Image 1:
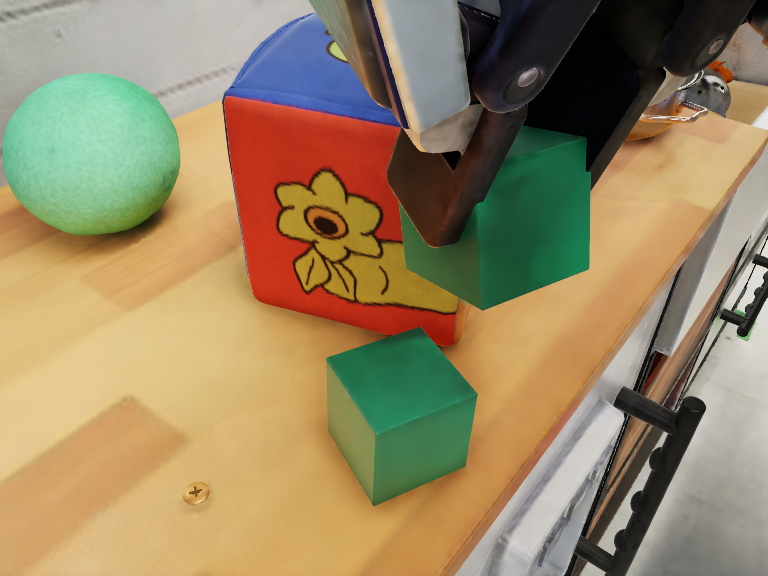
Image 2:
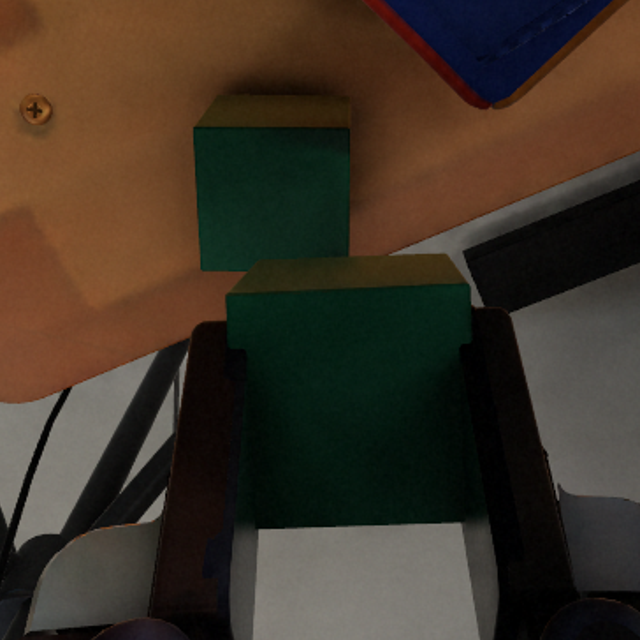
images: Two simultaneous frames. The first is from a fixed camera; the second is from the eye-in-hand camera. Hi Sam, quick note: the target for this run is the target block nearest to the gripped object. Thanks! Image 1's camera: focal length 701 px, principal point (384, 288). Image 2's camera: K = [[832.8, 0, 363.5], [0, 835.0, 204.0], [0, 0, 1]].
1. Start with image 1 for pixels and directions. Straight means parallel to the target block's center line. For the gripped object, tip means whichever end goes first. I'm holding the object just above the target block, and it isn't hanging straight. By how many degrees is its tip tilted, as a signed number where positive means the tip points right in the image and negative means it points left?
10.1°
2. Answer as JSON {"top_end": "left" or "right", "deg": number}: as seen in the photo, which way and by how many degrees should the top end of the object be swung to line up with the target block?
{"top_end": "right", "deg": 10.1}
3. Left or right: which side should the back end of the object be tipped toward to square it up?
Right
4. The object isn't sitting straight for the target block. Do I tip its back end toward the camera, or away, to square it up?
Toward
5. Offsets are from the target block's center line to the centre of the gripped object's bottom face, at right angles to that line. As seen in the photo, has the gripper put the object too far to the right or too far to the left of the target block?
It has put it too far to the right.
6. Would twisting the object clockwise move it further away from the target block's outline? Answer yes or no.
No
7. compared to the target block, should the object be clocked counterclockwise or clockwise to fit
clockwise
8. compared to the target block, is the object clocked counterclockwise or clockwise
counterclockwise
